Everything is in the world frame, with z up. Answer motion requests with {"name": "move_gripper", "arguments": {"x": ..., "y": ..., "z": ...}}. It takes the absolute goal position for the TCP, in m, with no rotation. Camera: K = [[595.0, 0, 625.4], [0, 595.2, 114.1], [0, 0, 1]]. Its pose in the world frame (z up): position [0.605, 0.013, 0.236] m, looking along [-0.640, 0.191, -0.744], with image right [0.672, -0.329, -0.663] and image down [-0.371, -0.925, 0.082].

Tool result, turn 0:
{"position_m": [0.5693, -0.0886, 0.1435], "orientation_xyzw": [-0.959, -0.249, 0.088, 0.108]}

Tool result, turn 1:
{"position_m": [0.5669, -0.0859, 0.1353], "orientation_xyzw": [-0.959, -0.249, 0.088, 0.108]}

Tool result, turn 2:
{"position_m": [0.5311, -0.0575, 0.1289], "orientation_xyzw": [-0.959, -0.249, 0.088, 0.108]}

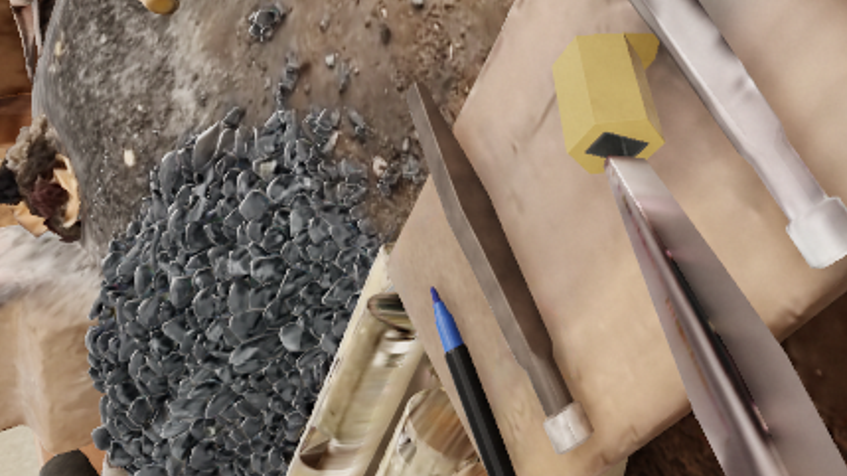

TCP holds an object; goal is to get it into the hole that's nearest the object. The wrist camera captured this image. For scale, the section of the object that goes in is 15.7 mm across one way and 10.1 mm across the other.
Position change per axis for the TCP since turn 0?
[-0.0382, 0.0311, -0.0146]
